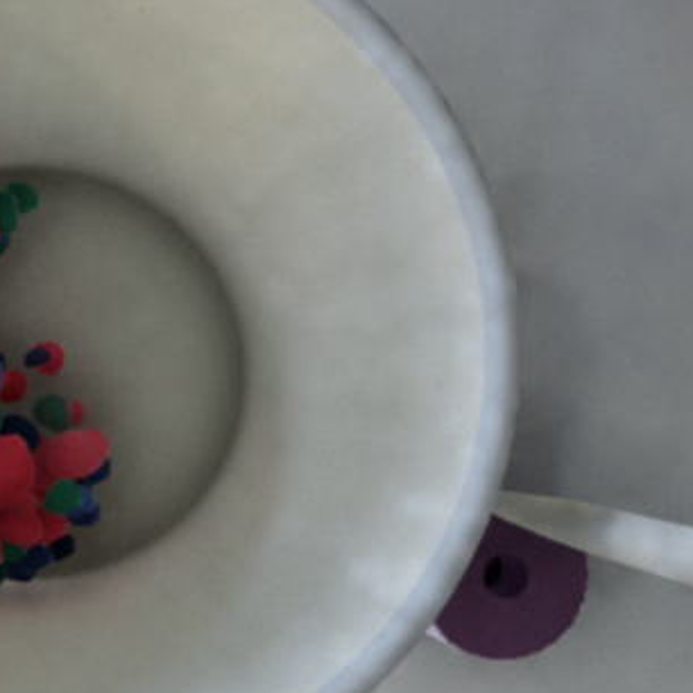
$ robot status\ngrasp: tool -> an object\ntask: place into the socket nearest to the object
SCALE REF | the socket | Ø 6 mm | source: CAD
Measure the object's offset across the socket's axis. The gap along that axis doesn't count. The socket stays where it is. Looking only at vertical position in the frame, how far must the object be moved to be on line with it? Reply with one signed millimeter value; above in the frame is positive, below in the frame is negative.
-10 mm
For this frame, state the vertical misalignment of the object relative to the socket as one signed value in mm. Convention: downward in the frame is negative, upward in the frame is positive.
+10 mm
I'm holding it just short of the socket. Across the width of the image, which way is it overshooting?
To the left.
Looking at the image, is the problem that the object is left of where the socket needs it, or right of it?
It's left of it.
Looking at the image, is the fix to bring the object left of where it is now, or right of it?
The fix is to bring it right.
